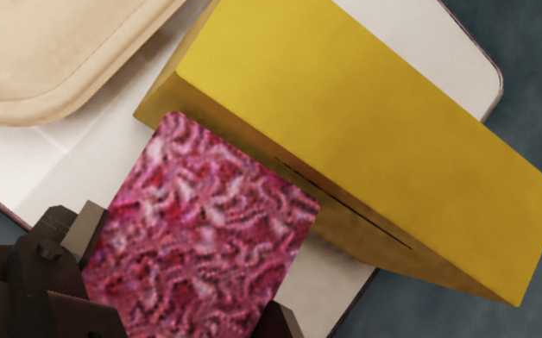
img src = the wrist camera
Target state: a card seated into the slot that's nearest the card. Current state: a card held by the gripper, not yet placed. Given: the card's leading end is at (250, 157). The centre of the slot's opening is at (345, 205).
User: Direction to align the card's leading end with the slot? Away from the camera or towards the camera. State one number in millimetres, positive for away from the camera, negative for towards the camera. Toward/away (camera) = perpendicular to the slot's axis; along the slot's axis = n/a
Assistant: 9.8
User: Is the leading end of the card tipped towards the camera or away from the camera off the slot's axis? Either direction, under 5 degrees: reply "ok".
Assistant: ok
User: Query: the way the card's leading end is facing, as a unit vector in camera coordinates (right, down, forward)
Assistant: [0.49, -0.86, 0.16]
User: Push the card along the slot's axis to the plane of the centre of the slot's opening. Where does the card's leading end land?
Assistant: (255, 147)
